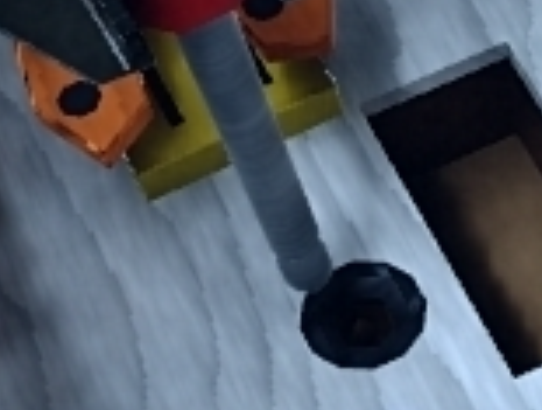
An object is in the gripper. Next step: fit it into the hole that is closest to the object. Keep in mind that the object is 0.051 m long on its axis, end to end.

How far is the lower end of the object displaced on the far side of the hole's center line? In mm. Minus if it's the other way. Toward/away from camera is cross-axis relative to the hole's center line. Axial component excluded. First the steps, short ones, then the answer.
Leading end at [314, 285], hole at [363, 314]
Gap along the axis ≈ 0.8 mm
Pushed straight in, it lands at [315, 290]
Its miss has a component of 35.7 px away from the camera
Scale that way ≈ 10.64 px/mm
Offset = 35.7 / 10.64 = 3.4 mm
Final answer: 3.4
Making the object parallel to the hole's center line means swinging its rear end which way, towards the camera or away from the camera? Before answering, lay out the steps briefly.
If it were straight, the object would be seen about 34° from end-on
It's seen about 30° from end-on
Its rear end leans 34 - 30 = 4° towards the camera, so its leading end points away from the camera
Final answer: Away
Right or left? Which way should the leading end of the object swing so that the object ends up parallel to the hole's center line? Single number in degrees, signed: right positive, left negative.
-3
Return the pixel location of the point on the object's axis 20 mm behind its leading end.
[258, 151]
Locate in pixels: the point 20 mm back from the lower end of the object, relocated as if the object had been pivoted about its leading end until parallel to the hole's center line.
[266, 131]
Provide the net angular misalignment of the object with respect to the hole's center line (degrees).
5
